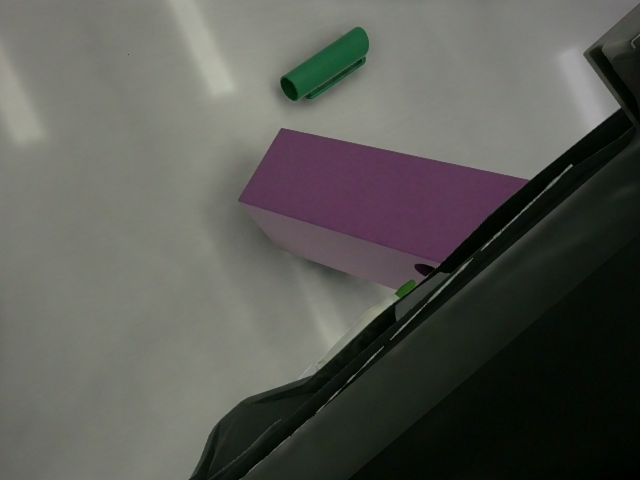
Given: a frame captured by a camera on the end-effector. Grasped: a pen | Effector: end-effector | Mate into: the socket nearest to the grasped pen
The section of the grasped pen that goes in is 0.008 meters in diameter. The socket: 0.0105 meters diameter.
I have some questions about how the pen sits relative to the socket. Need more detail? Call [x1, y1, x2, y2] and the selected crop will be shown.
[360, 220, 470, 330]
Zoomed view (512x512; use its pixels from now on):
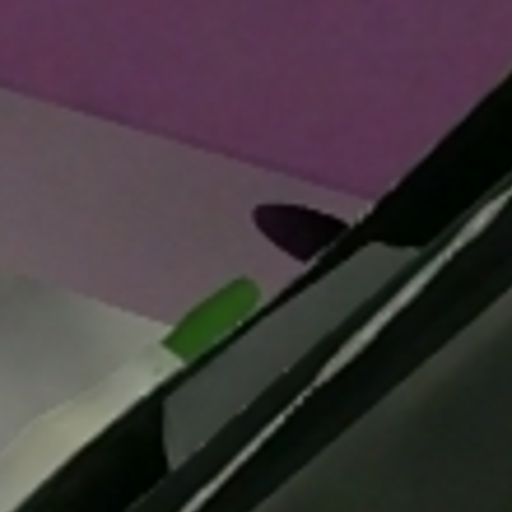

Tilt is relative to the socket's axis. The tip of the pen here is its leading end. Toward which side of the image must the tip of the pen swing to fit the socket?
Left

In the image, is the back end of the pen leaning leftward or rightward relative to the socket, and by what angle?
Leftward, 17°

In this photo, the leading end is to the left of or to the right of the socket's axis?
left

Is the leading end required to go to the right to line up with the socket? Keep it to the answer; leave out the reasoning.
yes

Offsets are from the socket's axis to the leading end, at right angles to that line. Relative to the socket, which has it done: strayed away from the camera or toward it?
toward
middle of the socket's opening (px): (331, 246)
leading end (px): (254, 281)
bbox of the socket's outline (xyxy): [252, 202, 412, 289]
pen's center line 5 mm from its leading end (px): (199, 341)
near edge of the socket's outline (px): (344, 220)
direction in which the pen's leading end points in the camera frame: [0.69, -0.69, 0.24]
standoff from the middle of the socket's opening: 5.8 mm
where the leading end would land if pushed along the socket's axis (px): (292, 198)
